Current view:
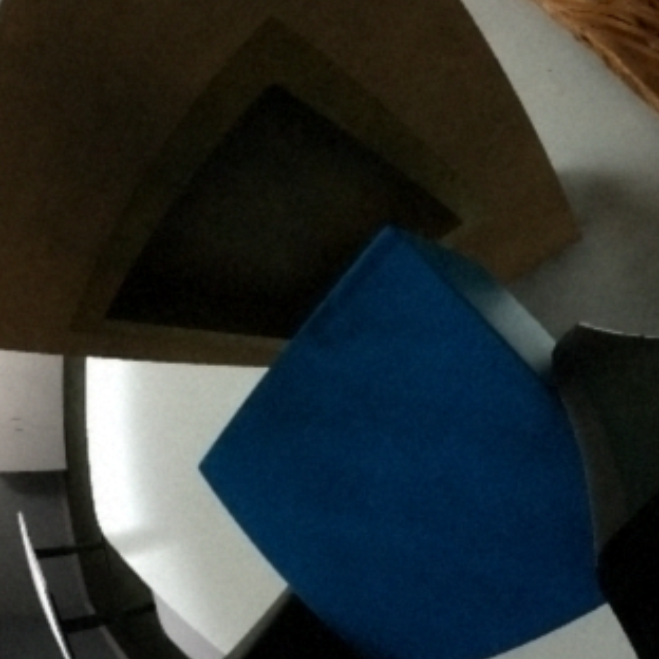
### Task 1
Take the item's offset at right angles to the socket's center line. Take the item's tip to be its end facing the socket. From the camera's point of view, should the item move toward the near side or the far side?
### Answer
Toward the near side.
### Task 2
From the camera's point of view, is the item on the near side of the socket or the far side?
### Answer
The far side.
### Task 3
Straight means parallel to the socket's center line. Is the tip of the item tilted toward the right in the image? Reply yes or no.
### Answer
no
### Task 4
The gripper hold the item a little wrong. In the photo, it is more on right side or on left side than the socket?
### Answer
Right side
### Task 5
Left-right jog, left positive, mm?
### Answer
6 mm
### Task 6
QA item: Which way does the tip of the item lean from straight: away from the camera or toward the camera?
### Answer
The tip leans 3° toward the camera.
